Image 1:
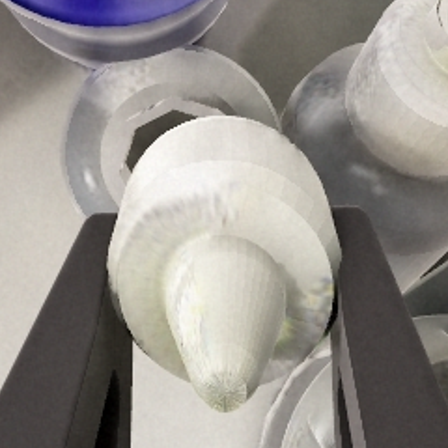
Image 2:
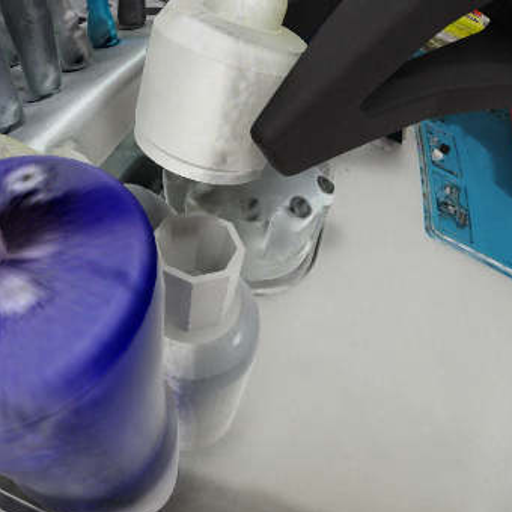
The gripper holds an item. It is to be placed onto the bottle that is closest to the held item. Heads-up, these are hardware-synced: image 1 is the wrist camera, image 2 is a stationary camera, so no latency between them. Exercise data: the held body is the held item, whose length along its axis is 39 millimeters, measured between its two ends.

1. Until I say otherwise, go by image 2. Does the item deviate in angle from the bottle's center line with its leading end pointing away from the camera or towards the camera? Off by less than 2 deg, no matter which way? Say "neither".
Towards
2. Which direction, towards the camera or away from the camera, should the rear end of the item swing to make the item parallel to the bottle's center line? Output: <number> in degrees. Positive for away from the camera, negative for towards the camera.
-5
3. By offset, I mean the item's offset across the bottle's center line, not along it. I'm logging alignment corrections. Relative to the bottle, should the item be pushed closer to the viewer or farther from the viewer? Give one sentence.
It should be pushed closer to the viewer.
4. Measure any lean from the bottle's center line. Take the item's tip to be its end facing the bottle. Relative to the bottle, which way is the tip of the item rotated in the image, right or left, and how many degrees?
Left, 12 degrees
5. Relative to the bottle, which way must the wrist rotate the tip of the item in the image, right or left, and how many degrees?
Right, 12 degrees
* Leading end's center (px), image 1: [225, 213]
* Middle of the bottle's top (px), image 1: [178, 168]
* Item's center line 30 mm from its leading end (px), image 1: [217, 331]
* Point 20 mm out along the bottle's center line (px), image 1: [179, 184]
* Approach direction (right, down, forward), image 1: [-0.07, 0.00, 1.00]
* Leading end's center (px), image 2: [202, 141]
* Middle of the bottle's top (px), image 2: [197, 244]
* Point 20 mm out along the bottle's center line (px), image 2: [205, 160]
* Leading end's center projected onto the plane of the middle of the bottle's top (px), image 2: [195, 220]
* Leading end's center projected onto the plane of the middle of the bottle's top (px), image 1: [217, 194]
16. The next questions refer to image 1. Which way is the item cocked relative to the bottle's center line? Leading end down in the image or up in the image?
Up
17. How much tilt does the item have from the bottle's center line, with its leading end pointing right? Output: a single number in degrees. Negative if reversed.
4
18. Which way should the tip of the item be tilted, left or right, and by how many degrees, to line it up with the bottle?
Left, 4 degrees
